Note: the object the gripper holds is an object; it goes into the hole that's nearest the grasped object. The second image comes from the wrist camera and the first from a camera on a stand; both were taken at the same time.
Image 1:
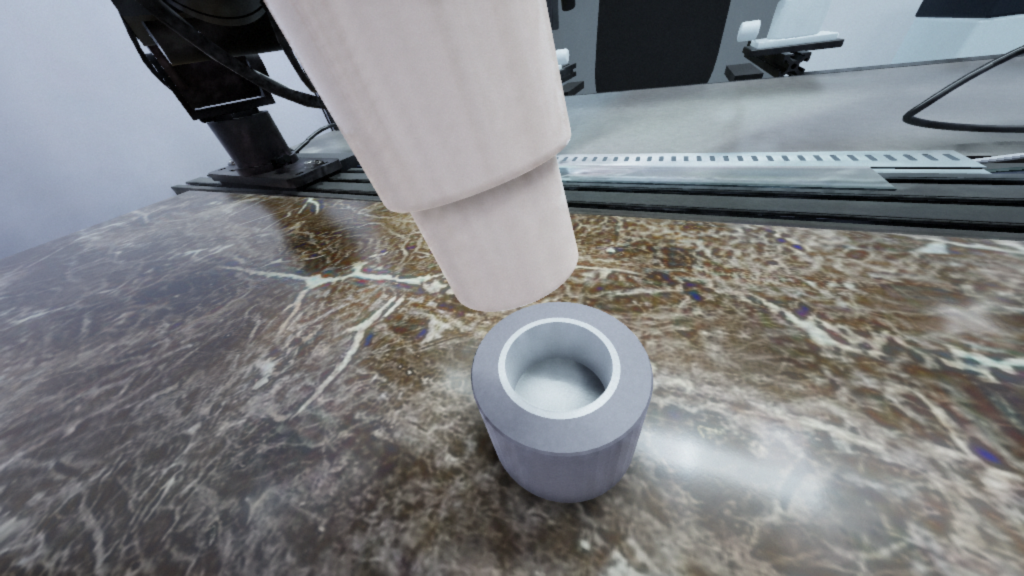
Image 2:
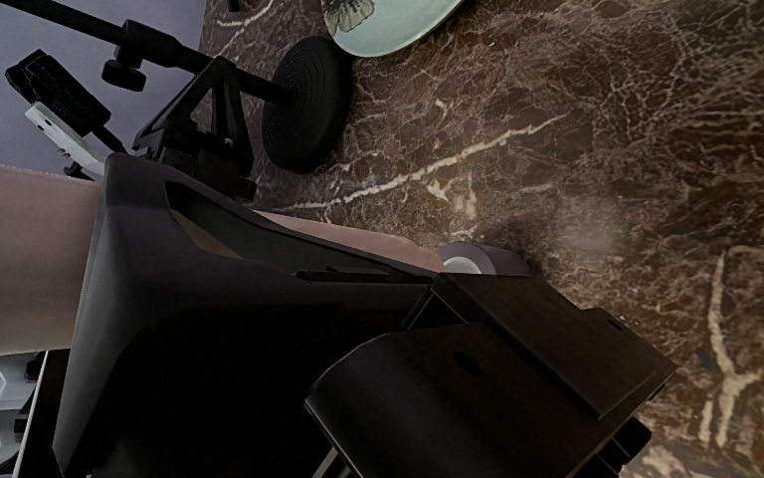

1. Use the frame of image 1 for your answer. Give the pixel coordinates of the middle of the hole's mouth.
(557,360)
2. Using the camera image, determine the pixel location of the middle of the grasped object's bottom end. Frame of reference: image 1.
(516,273)
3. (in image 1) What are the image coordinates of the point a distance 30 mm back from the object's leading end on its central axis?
(452,105)
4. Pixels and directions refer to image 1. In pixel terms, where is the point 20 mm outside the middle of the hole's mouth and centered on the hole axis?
(554,307)
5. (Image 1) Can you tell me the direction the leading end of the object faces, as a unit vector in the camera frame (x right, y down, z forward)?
[0.32, 0.80, 0.51]
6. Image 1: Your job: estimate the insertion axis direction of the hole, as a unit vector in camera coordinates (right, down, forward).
[0.13, 0.76, 0.63]
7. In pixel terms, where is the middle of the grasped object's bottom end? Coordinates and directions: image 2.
(421,276)
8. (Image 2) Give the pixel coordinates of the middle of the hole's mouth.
(456,290)
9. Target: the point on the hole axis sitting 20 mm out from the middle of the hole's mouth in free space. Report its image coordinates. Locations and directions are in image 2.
(429,287)
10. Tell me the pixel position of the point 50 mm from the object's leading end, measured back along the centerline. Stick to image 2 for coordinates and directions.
(348,273)
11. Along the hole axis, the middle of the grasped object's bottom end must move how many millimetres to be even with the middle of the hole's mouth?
33 mm
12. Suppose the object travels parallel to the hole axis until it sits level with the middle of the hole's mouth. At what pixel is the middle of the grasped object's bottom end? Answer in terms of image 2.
(467,282)
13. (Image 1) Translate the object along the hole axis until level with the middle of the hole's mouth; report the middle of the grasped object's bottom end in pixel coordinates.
(531,369)
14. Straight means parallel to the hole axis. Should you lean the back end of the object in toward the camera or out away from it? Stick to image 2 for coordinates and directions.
away
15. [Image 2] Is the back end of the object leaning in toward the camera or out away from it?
toward
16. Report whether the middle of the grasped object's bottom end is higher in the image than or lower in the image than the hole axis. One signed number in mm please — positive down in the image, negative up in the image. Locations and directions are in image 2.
-4
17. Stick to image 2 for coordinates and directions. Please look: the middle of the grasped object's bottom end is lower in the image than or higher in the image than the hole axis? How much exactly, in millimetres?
higher, 4 mm
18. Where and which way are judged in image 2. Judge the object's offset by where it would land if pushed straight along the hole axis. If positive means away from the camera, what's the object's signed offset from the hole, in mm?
-6 mm
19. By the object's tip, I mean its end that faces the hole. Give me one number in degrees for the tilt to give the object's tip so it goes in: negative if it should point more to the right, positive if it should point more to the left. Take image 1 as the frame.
+11.0°
